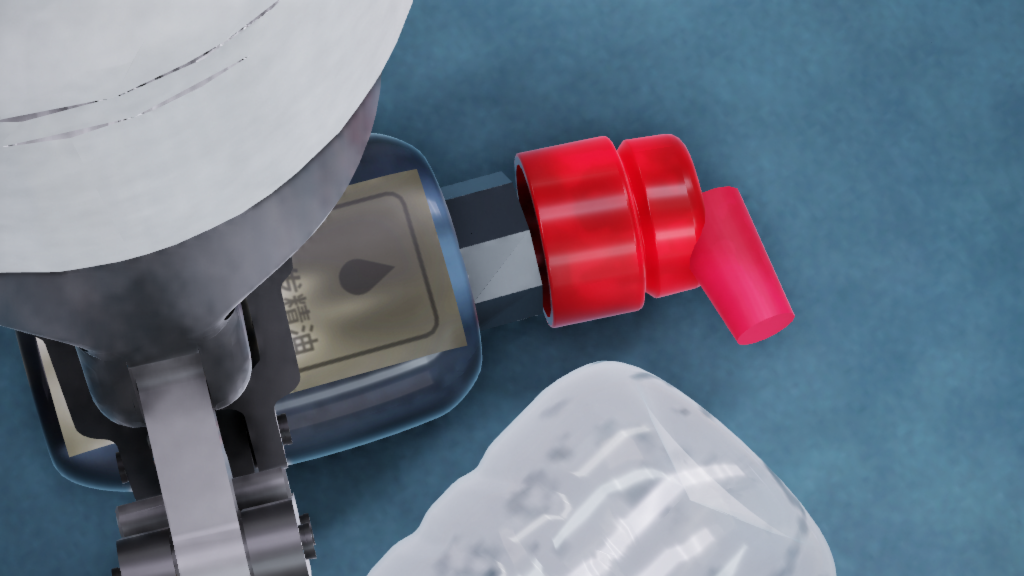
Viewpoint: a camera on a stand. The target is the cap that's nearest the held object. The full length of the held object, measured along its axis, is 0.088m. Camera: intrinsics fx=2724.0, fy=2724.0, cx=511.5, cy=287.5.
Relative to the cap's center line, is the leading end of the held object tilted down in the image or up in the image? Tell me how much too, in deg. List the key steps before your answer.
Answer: Leading end at (522, 242)
50 mm back along its center line: (245, 317)
If it were straight, that would be at (241, 299)
The difference has a component of 18.9 px down in the image
At about 5.78 px/mm, that's 18.9 / 5.78 = 3.3 mm
Its tail end leans asin(3.3 / 50) = 4° that way, so its leading end points up in the image
Answer: 4 degrees up
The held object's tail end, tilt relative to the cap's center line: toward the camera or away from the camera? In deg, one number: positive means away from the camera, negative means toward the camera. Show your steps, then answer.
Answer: If it were straight, the held object would be seen about 85° from end-on
It's seen about 82° from end-on
Its tail end leans 85 - 82 = 3° toward the camera, so its leading end points away from the camera
Answer: -3
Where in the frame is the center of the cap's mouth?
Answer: (533, 241)
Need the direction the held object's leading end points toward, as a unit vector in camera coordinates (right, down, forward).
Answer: [0.96, -0.26, 0.13]
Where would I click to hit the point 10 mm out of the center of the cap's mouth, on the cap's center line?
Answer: (478, 252)
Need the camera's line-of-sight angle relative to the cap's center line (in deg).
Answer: 84
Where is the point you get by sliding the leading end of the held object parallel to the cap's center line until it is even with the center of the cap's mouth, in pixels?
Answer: (534, 239)
